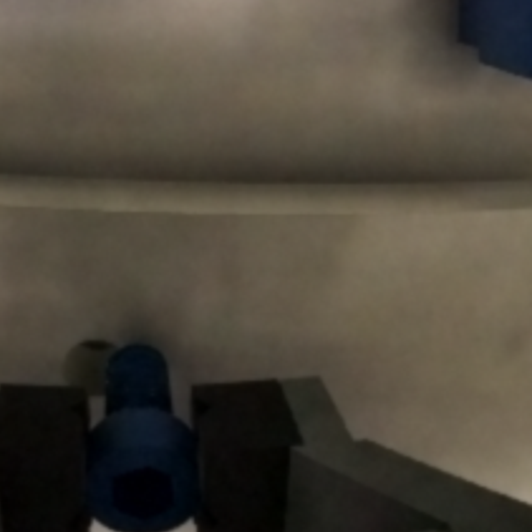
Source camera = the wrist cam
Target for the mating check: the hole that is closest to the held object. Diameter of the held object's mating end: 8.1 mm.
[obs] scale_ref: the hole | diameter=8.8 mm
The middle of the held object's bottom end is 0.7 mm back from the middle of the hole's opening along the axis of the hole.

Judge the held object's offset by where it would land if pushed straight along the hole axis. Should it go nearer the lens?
No

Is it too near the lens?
Yes

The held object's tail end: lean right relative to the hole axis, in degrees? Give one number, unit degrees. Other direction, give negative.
0

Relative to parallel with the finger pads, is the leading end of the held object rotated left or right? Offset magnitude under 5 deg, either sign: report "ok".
ok
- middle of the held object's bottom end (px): [136, 368]
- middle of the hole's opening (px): [95, 369]
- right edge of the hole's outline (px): [129, 370]
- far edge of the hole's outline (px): [96, 396]
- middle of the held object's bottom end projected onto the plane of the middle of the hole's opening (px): [136, 365]
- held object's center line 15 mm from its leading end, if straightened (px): [139, 430]
